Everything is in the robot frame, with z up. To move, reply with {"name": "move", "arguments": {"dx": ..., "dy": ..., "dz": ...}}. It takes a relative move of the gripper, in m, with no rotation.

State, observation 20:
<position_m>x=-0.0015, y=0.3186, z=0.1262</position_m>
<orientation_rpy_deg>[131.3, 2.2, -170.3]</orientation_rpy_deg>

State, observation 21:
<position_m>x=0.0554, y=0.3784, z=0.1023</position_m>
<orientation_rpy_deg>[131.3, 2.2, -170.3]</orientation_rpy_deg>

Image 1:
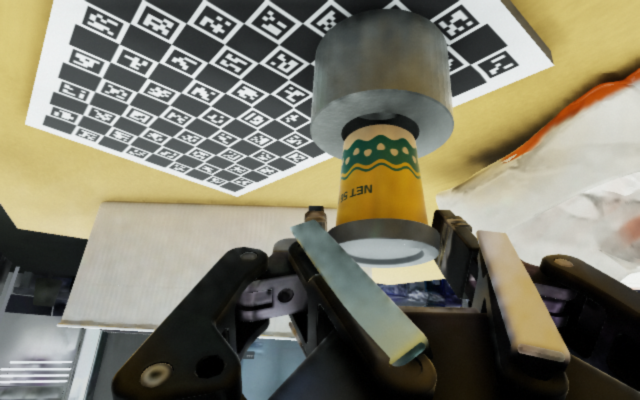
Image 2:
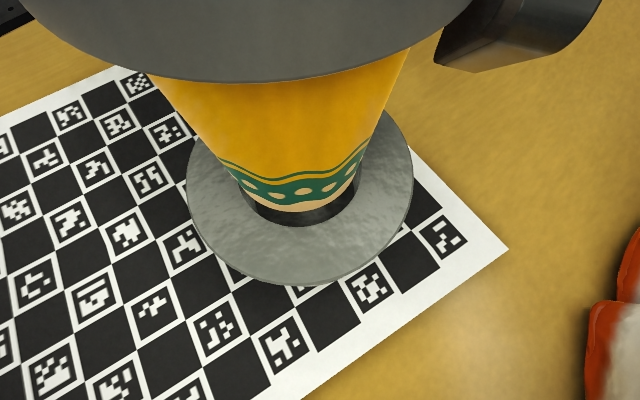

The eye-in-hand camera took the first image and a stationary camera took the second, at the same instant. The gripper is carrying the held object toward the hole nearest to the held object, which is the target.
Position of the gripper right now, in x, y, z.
x=0.0554, y=0.3784, z=0.1023

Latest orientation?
[131.3, 2.2, -170.3]

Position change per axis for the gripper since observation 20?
x=0.0569, y=0.0598, z=-0.0239

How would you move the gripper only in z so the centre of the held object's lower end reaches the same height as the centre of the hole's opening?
{"name": "move", "arguments": {"dx": 0.0000, "dy": 0.0000, "dz": -0.0060}}
